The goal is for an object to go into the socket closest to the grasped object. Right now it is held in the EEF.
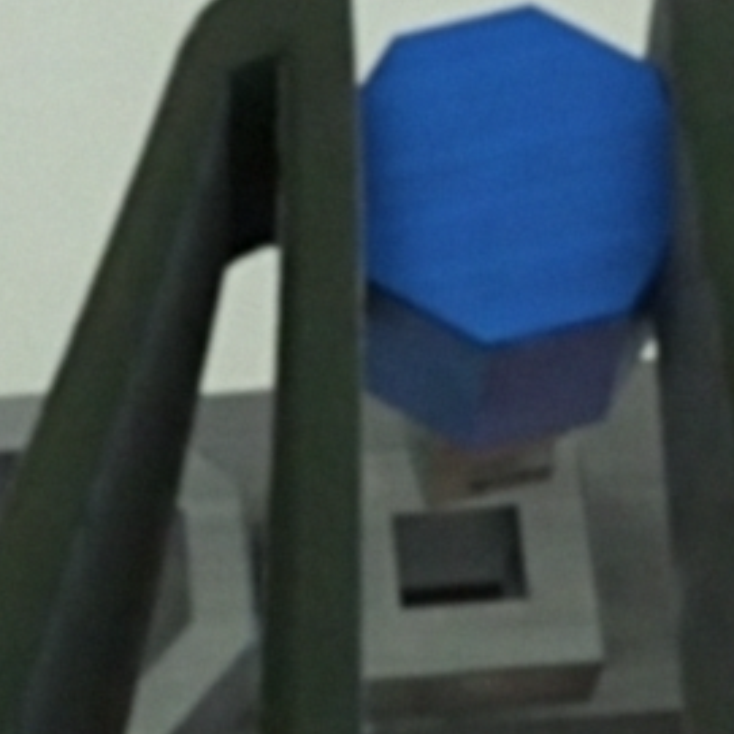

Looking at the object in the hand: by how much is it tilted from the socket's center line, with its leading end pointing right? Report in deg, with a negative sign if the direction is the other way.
1
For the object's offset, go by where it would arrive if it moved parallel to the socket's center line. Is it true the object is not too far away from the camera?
No
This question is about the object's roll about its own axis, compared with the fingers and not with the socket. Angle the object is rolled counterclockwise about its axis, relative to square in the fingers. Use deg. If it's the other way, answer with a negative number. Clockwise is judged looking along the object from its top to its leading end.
15
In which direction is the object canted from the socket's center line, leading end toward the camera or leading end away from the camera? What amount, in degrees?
away, 1°
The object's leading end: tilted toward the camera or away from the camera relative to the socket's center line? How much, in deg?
away, 1°
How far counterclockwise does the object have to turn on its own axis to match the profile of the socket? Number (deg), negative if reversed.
-9
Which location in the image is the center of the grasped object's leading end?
(476, 449)
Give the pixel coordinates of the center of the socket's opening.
(459, 556)
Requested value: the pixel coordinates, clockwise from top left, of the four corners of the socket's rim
(389, 513), (519, 502), (530, 600), (399, 611)
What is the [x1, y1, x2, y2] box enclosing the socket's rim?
[389, 502, 530, 611]
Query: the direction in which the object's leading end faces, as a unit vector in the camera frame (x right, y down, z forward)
[0.05, 0.38, 0.93]
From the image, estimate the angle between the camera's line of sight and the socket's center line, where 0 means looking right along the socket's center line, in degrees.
16°
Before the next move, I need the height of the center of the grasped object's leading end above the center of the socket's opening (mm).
21 mm
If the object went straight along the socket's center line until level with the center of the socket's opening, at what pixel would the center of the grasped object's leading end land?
(460, 546)
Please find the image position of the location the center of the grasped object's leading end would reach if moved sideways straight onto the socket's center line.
(474, 461)
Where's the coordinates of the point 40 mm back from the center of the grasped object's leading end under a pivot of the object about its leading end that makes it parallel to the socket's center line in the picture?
(519, 178)
